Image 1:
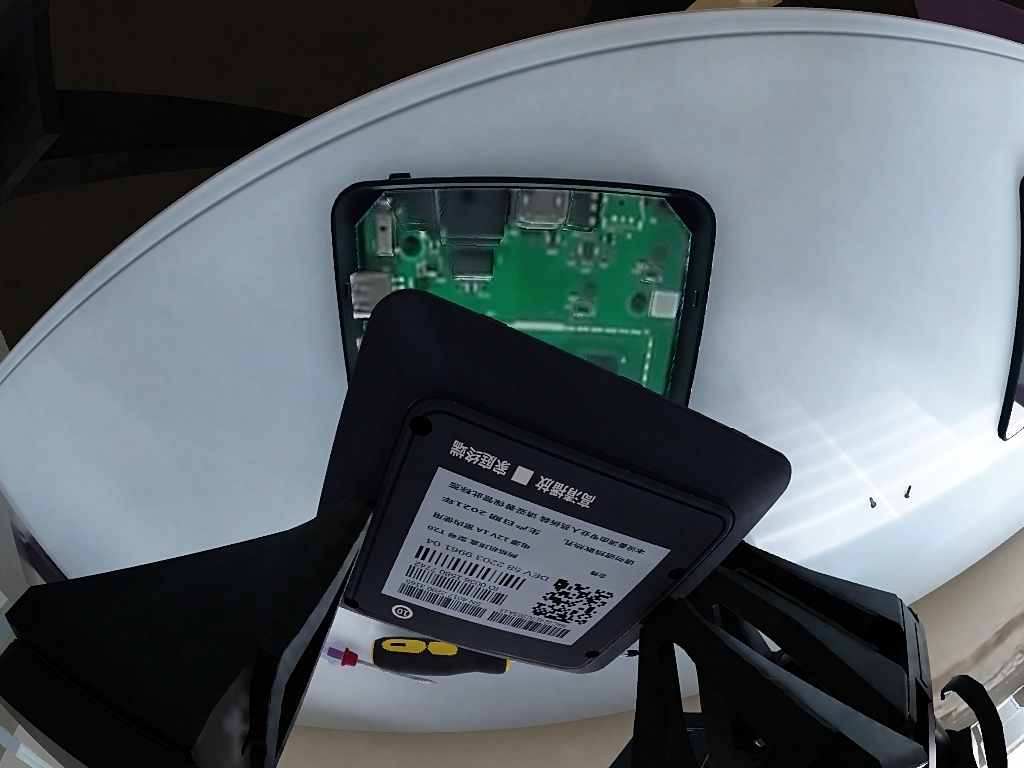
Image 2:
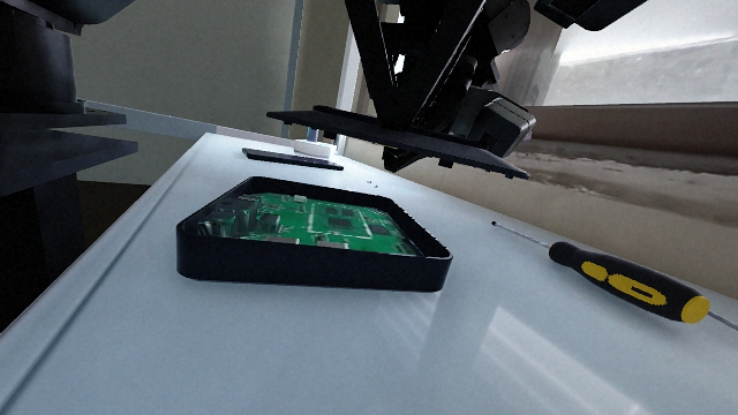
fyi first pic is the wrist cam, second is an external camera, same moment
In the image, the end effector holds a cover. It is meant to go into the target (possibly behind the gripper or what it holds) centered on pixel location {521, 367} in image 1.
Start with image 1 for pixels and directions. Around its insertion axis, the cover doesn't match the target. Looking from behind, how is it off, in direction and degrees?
Clockwise by 23°
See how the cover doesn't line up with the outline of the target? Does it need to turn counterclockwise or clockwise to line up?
counterclockwise
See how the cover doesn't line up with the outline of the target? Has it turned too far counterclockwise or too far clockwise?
clockwise
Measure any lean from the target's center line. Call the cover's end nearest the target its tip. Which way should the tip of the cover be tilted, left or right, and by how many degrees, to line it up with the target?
Left, 2 degrees
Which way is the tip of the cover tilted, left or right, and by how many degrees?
Right, 2 degrees
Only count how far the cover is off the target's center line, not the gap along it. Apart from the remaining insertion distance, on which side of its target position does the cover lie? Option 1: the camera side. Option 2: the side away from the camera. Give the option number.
2
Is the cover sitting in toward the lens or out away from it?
out
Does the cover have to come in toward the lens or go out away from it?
in
